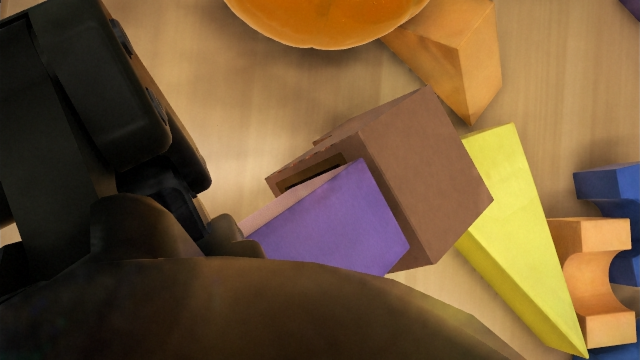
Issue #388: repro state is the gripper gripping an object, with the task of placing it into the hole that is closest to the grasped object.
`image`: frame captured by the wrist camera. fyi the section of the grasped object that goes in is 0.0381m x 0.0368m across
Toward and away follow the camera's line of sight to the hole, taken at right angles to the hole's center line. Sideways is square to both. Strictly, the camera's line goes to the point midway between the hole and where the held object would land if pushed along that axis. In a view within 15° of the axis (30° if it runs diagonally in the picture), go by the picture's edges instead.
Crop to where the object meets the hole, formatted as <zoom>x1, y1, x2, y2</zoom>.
<zoom>270, 50, 570, 350</zoom>
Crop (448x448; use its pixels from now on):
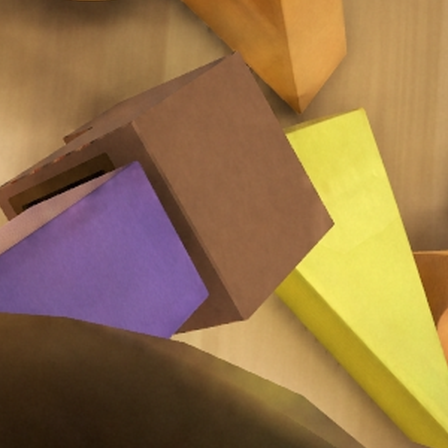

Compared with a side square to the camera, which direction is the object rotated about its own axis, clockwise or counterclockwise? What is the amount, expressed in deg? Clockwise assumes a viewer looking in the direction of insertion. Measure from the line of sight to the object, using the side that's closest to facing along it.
15° clockwise

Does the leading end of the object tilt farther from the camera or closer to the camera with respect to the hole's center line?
Farther

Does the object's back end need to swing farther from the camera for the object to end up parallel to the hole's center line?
Yes

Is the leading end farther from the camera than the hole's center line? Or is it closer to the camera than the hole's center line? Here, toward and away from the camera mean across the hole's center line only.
Closer

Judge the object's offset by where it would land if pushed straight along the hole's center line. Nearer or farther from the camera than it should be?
nearer

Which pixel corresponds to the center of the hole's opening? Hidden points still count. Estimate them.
(93, 246)

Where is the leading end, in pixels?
(117, 248)

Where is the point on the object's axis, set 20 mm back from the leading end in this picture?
(72, 285)

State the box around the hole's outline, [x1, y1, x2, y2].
[21, 168, 173, 313]

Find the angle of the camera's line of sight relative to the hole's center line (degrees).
50

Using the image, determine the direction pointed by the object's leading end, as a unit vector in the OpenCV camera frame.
[0.55, -0.38, 0.74]

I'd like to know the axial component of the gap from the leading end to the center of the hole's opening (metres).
0.0148

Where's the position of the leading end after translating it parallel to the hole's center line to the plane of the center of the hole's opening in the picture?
(150, 220)

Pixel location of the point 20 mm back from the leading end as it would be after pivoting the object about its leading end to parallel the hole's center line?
(66, 289)
